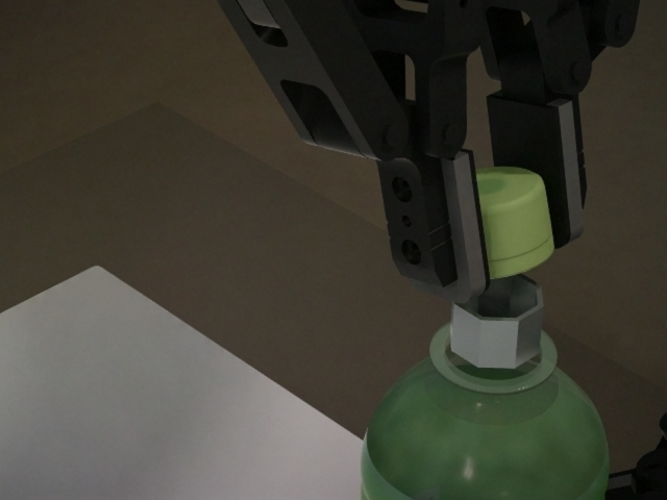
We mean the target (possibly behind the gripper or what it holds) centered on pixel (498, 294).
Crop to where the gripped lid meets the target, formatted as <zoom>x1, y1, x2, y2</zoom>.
<zoom>360, 130, 620, 390</zoom>
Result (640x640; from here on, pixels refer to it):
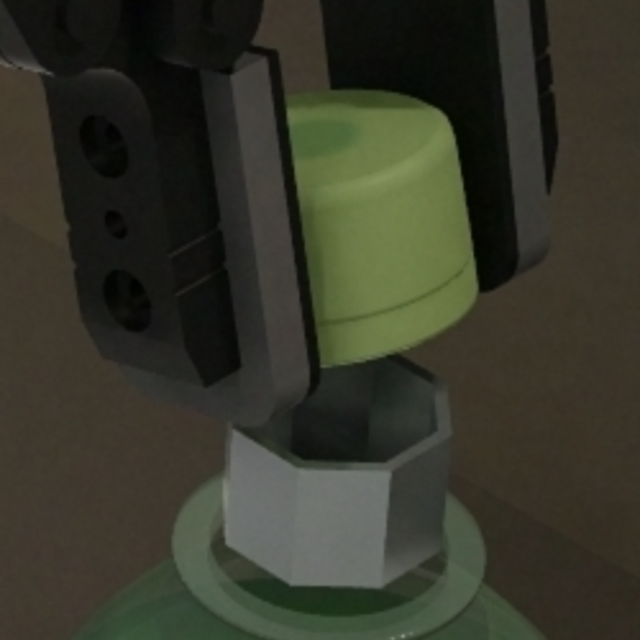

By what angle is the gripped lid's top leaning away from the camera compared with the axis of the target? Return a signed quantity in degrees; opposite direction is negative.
10.9

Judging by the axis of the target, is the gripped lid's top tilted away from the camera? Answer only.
Yes

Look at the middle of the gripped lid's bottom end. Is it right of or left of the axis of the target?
Left

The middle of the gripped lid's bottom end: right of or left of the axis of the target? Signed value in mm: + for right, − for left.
-1.5

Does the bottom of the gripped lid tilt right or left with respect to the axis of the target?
Right

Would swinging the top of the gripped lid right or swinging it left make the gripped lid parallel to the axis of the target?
Right

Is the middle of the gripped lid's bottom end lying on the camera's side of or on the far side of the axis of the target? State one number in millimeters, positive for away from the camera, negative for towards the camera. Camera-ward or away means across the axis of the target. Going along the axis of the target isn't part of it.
-2.6

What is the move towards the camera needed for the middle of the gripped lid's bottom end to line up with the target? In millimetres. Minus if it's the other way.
-2.6
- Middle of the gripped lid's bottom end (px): [332, 306]
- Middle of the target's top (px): [340, 404]
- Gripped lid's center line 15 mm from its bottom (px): [312, 167]
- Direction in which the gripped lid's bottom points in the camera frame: [0.17, 0.91, 0.38]
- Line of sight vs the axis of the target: 54.2°
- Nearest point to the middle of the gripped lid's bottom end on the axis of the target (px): [349, 292]
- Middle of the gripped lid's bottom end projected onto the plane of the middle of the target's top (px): [324, 418]
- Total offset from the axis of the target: 3.0 mm
